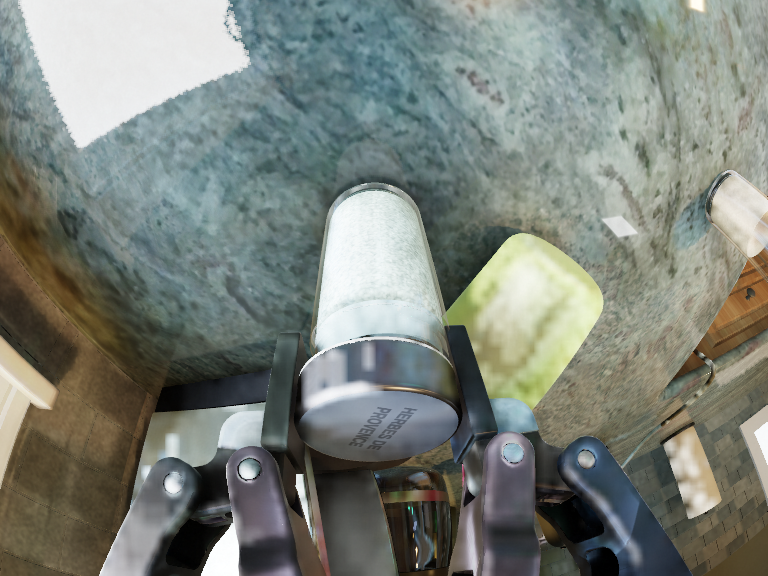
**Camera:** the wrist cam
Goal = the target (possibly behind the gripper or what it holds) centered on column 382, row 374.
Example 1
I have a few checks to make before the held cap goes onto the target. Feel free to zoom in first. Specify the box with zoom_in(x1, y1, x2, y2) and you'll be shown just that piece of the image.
zoom_in(260, 230, 540, 510)
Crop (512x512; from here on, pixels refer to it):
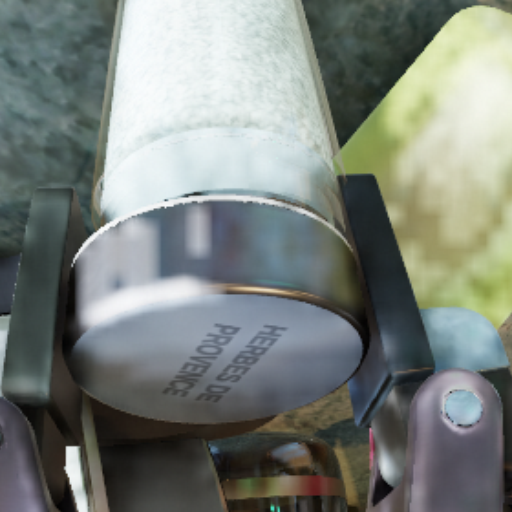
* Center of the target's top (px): [224, 264]
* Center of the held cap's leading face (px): [213, 289]
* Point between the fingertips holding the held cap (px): [207, 208]
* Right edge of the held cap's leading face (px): [355, 278]
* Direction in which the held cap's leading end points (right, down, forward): [-0.05, -0.63, 0.77]
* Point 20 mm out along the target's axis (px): [232, 380]
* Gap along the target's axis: 0.0043 m
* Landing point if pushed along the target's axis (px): [212, 266]

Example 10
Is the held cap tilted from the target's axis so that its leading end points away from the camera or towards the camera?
Away

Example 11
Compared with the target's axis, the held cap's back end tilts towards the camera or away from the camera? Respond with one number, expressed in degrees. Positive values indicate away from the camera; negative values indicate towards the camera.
-4

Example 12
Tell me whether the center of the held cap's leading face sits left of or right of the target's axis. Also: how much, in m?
Left, 0.0020 m

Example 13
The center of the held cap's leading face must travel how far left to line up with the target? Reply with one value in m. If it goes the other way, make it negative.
-0.0020
